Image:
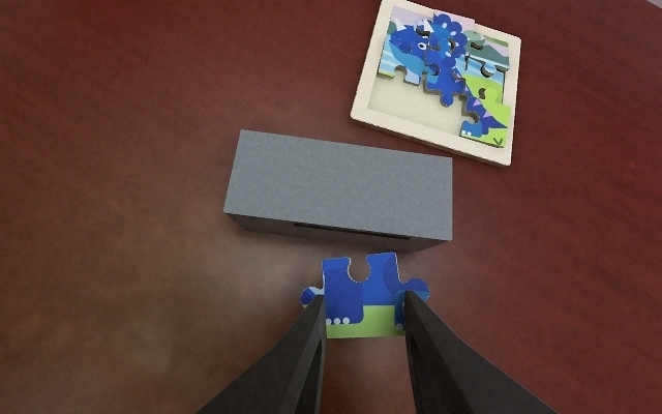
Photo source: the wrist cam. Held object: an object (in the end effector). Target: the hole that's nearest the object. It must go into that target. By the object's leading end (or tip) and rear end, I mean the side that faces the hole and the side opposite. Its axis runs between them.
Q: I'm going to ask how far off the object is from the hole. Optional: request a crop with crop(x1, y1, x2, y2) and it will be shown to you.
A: crop(220, 114, 520, 414)
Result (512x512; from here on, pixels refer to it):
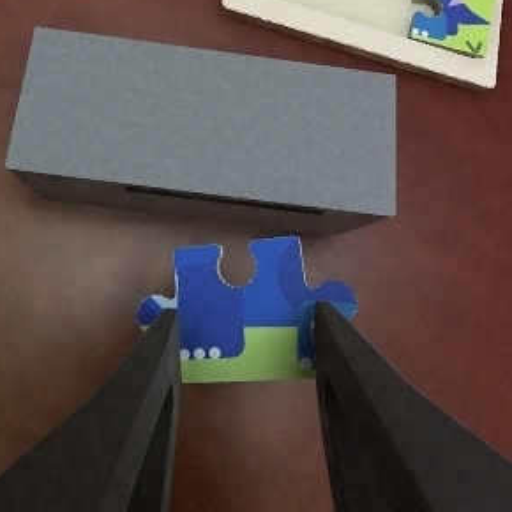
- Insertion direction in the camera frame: [0.11, -0.96, 0.27]
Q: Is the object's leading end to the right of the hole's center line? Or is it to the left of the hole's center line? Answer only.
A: Right
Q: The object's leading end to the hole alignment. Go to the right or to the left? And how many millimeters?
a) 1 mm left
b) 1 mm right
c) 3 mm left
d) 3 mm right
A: c
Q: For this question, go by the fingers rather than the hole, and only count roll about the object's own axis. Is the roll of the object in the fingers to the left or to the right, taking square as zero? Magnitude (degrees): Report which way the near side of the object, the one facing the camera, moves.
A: Left, 12 deg
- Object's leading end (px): [235, 242]
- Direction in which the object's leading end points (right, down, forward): [-0.07, -0.95, 0.29]
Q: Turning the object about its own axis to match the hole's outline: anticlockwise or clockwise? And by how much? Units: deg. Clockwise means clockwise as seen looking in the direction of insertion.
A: Clockwise, 21 deg
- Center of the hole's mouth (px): [225, 201]
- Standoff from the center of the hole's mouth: 12 mm
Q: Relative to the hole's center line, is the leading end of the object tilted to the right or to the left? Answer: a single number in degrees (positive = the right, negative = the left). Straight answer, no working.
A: -10
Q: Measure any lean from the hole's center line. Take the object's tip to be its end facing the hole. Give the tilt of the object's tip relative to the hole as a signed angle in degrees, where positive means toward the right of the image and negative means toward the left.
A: -10°
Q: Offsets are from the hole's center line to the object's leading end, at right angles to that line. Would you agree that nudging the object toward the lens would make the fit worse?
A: Yes
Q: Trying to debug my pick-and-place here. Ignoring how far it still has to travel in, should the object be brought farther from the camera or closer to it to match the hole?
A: Farther
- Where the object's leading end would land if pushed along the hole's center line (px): [239, 191]
